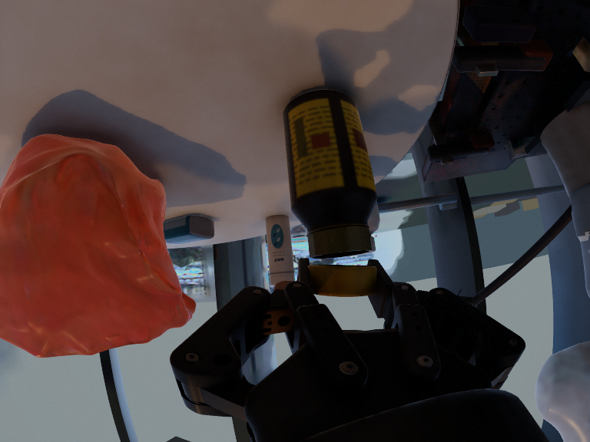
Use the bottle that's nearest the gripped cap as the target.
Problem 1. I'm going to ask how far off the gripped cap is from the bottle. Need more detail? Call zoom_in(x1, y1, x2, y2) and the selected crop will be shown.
zoom_in(270, 210, 390, 330)
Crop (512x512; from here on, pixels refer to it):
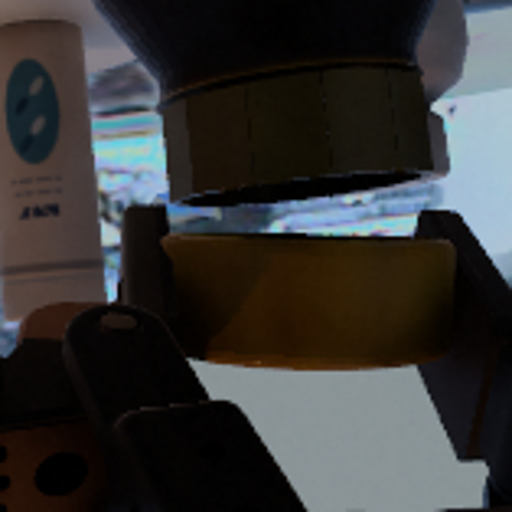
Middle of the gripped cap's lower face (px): [306, 235]
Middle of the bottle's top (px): [303, 191]
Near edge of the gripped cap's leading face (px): [305, 239]
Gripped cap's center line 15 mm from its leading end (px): [301, 341]
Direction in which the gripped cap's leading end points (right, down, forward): [0.05, -0.99, 0.14]
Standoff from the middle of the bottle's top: 5.6 mm
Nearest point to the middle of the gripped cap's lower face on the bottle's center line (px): [308, 233]
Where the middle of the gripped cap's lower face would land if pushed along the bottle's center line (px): [302, 195]
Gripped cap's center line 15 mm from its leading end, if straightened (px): [318, 341]
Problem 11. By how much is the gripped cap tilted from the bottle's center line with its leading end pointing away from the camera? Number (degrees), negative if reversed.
-3.8
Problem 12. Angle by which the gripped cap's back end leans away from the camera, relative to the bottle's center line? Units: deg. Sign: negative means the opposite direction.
3.8
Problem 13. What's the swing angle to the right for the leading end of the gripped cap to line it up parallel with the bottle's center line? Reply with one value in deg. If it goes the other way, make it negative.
-8.9
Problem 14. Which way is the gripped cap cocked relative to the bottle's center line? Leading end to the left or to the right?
Right
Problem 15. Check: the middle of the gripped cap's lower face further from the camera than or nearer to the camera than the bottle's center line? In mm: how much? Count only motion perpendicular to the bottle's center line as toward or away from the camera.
Unclear from this view: somewhere between 6.0 mm nearer and 17.0 mm further. A closer look or another angle would help.
